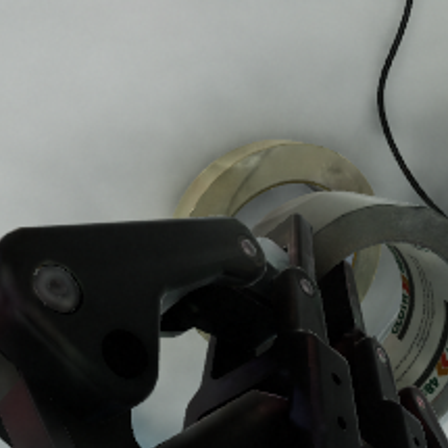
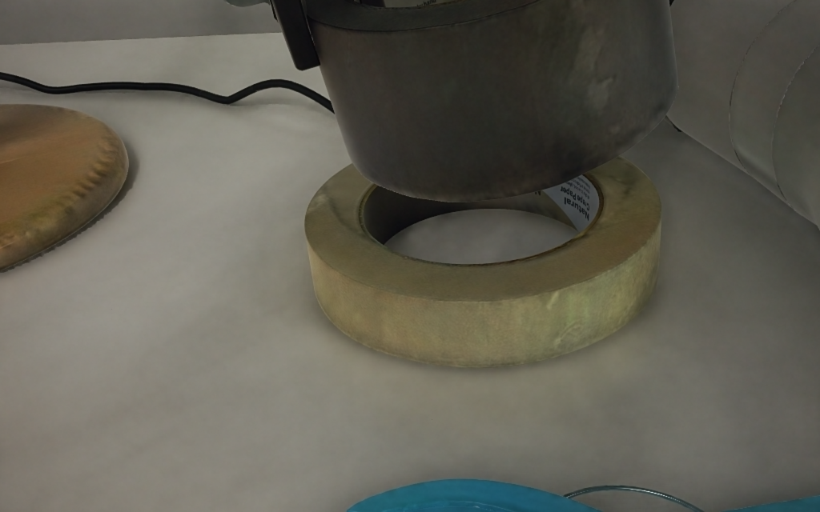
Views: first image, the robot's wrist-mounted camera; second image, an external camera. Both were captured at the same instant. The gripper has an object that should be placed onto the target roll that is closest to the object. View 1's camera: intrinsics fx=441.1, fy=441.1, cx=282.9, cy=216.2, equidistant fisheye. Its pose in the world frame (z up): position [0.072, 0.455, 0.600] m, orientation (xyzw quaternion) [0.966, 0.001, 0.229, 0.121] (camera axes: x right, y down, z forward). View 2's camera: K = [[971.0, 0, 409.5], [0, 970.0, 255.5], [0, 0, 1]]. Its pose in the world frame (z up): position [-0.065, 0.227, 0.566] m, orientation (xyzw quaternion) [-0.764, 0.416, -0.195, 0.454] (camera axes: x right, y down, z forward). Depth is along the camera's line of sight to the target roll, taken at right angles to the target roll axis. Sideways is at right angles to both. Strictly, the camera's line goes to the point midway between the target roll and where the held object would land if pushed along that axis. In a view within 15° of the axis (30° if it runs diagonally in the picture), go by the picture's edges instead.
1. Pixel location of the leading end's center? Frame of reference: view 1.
(328, 305)
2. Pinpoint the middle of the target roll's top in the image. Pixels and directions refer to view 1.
(290, 259)
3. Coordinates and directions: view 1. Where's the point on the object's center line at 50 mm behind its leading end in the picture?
(384, 348)
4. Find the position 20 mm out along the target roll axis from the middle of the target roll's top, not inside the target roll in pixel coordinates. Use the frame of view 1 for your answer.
(310, 273)
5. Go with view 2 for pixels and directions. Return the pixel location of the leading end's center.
(508, 108)
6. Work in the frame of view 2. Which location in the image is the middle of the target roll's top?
(478, 201)
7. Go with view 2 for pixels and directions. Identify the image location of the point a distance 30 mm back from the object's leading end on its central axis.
(487, 18)
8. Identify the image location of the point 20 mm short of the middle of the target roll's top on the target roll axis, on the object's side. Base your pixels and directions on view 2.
(476, 146)
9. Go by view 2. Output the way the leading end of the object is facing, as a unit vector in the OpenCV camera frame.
[0.25, 0.79, 0.55]
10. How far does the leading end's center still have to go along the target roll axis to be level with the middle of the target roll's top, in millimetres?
33.6 mm
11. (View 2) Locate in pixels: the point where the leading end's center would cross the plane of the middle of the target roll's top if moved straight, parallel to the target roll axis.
(511, 205)
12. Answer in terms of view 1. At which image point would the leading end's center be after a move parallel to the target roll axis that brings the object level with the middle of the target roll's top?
(294, 279)
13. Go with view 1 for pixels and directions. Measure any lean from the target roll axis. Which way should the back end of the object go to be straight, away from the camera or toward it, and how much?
Away from the camera, 11 degrees.
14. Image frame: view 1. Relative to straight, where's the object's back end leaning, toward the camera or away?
It's leaning toward the camera.
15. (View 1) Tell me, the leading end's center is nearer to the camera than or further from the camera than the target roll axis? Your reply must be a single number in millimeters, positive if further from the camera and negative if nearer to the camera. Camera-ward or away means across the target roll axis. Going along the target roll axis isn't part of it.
+8.6
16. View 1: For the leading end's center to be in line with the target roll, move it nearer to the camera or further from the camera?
Nearer
